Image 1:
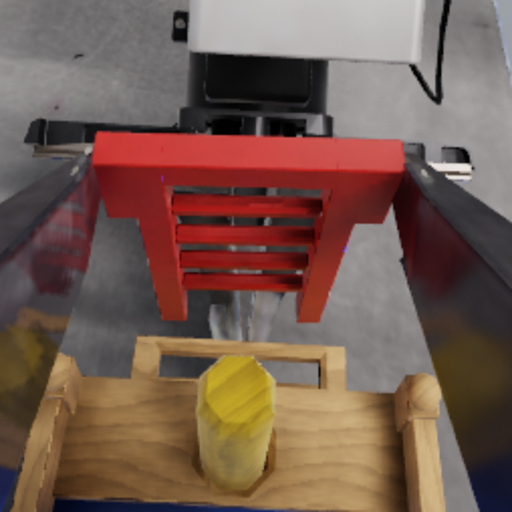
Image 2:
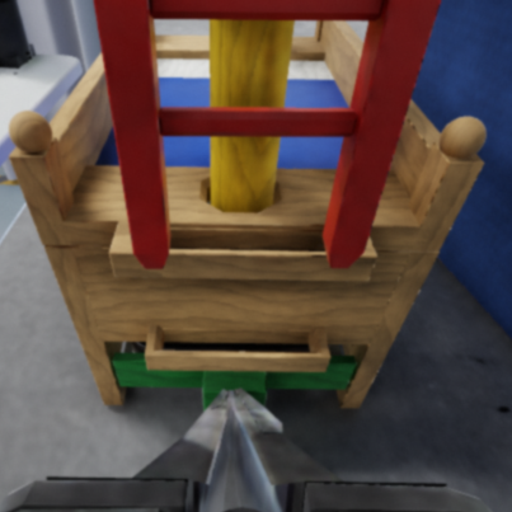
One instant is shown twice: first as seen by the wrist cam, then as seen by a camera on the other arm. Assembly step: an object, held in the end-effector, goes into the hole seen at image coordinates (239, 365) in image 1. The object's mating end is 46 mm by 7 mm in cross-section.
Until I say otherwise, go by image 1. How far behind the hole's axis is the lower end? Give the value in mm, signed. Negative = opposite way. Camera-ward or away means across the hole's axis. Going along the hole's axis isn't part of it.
13.7

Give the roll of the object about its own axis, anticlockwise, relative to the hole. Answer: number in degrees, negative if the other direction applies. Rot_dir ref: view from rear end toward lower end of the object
2

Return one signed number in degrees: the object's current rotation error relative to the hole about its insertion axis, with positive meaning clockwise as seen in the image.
-2

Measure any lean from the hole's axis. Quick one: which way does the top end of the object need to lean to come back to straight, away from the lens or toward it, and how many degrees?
Away from the lens, 4°

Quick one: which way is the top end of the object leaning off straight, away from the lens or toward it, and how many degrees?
Toward the lens, 4°
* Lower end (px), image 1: (241, 314)
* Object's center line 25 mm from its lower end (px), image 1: (242, 286)
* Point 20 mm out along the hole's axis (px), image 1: (241, 342)
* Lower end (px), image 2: (246, 264)
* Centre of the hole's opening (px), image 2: (242, 235)
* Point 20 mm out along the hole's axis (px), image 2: (247, 156)
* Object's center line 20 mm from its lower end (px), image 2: (253, 174)
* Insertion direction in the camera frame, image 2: [-0.01, 0.69, 0.72]
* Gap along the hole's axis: 2.8 mm
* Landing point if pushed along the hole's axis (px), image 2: (245, 273)
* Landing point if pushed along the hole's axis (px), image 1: (240, 318)
